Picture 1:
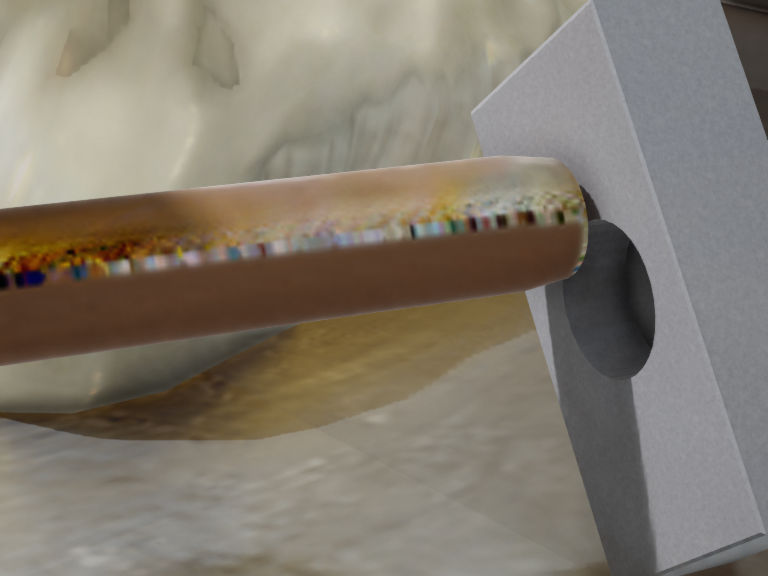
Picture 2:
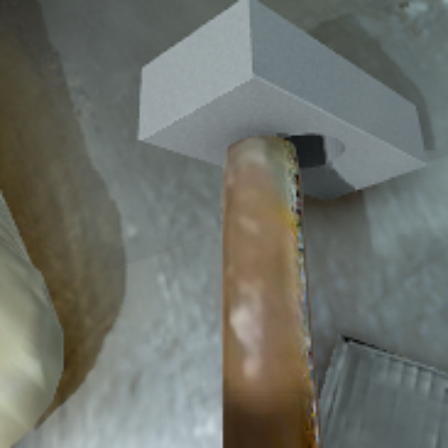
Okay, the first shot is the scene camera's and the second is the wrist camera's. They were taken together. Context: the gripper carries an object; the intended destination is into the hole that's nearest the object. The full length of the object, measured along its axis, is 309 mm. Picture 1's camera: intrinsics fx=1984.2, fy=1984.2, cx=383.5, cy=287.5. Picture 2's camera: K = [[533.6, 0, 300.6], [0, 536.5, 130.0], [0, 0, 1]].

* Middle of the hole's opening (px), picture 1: (607, 301)
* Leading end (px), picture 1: (562, 219)
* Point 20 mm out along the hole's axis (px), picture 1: (519, 317)
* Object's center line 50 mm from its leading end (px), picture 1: (336, 248)
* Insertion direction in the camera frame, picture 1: [0.89, -0.15, 0.44]
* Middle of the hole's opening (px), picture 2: (302, 152)
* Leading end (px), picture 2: (260, 146)
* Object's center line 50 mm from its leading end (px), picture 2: (267, 288)
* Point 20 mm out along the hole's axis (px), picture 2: (307, 202)
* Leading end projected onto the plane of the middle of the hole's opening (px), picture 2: (260, 142)
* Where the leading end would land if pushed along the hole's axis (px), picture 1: (568, 218)
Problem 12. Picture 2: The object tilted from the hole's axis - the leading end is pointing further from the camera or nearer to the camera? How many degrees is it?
Further, 1°
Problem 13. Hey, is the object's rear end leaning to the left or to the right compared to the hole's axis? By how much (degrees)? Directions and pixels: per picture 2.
0°
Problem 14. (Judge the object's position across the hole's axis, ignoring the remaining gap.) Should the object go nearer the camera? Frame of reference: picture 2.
No
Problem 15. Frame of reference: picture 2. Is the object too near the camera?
Yes
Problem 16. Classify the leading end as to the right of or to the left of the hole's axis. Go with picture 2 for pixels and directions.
Left
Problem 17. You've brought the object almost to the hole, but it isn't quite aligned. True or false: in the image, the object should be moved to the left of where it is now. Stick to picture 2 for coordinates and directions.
False
